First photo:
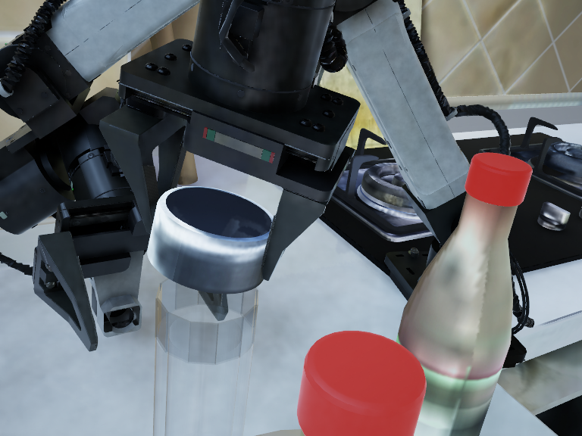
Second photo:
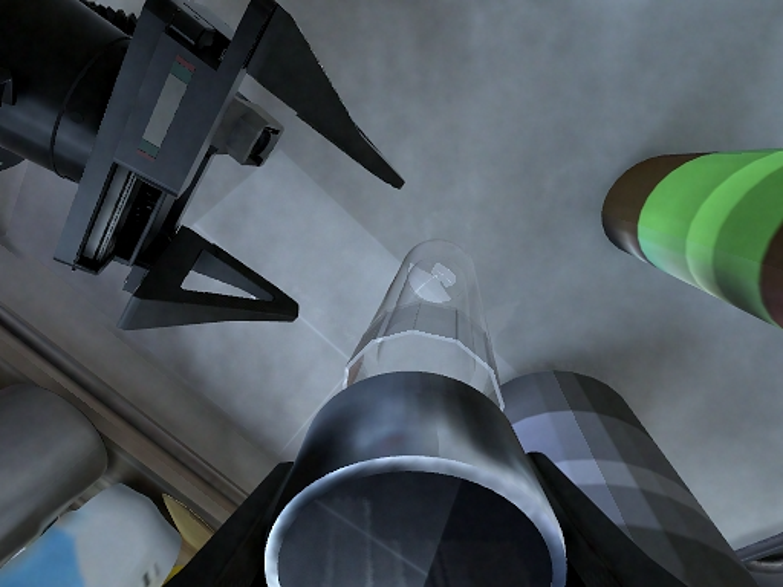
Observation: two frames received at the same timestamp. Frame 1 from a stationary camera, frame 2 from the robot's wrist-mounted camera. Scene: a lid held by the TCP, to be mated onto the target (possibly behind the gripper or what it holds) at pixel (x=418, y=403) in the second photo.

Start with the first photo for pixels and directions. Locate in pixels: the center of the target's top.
[208, 293]

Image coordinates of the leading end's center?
[207, 260]

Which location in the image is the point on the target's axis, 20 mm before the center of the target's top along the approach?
[210, 264]

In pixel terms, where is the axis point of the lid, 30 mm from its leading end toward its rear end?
[219, 212]

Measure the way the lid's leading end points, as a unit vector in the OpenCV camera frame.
[-0.27, 0.88, 0.38]

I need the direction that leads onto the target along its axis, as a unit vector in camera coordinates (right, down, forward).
[-0.11, 0.89, 0.43]

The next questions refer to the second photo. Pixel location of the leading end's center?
[410, 469]

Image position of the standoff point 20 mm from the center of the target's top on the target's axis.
[412, 445]

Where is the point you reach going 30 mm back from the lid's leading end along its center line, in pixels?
[412, 577]

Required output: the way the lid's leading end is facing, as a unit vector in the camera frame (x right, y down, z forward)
[0.04, -0.27, 0.96]

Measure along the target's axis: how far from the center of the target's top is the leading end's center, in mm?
24.9 mm

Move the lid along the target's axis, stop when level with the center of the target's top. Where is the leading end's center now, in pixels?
[418, 413]

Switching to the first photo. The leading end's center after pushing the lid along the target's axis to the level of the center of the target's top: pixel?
[205, 297]

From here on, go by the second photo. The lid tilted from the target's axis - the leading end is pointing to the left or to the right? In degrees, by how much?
Left, 7.6 degrees

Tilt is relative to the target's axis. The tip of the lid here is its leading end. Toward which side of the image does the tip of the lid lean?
Left

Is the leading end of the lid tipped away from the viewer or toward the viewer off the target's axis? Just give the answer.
Away

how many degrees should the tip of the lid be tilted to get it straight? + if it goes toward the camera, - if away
+5.8°

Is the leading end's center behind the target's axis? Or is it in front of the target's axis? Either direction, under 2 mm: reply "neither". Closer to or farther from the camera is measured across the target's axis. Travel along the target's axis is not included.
Behind

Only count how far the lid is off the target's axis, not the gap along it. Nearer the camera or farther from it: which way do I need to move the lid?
Nearer the camera.
